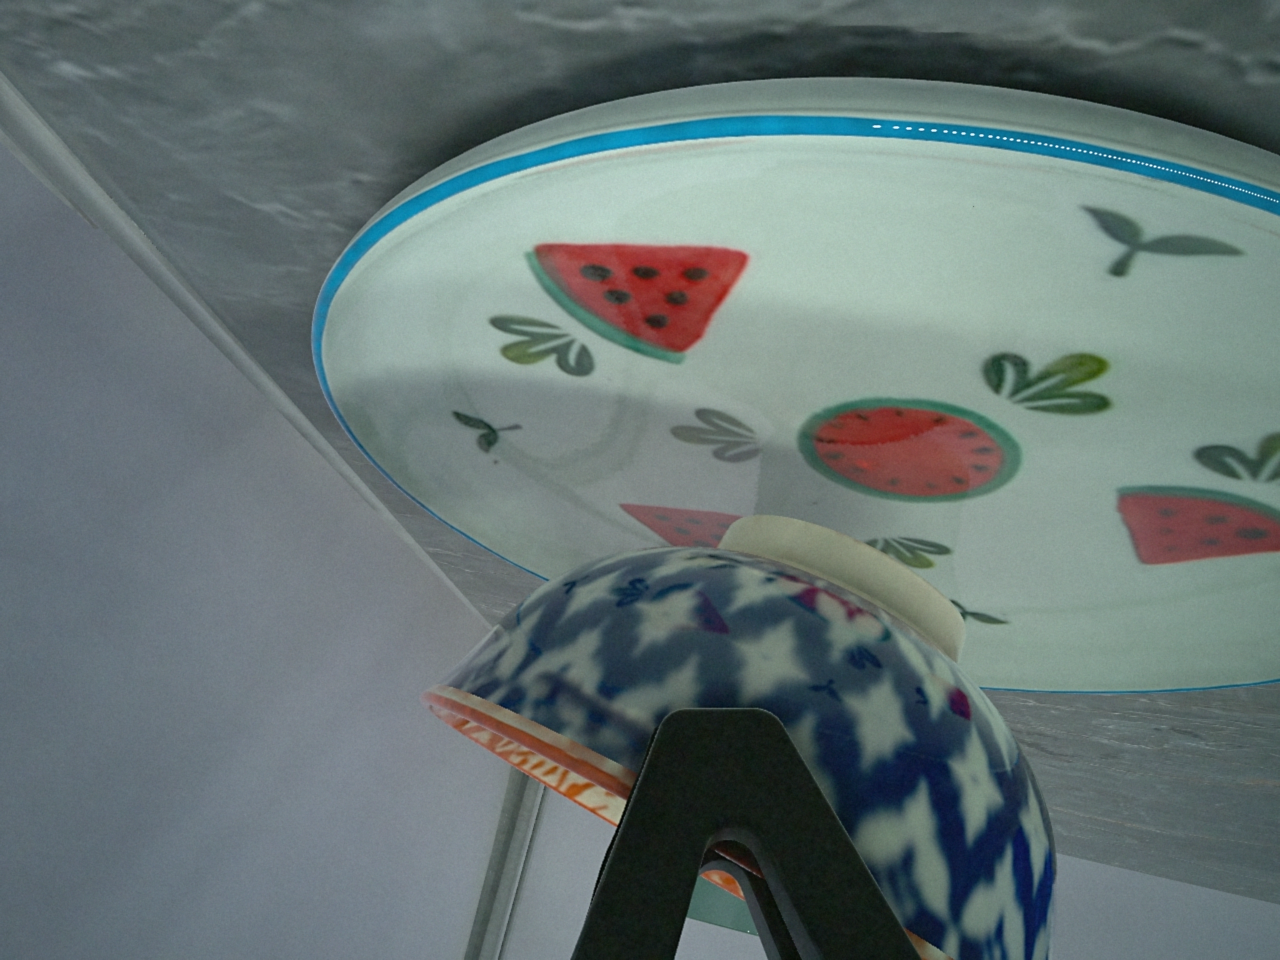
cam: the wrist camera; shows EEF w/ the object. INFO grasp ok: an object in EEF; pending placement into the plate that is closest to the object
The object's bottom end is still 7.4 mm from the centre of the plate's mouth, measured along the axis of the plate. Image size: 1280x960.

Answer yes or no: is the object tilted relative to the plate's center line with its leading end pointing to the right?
Yes

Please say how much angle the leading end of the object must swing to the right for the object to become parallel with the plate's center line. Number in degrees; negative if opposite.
-15

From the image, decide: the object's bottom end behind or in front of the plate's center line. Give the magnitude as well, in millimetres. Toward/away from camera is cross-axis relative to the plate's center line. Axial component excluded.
9 mm behind

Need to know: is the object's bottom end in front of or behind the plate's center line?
Behind
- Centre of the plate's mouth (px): (853,529)
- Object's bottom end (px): (843,581)
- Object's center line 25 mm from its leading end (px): (789,695)
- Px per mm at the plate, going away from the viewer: 2.0
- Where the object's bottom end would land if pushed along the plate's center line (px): (849,546)
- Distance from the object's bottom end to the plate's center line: 9 mm
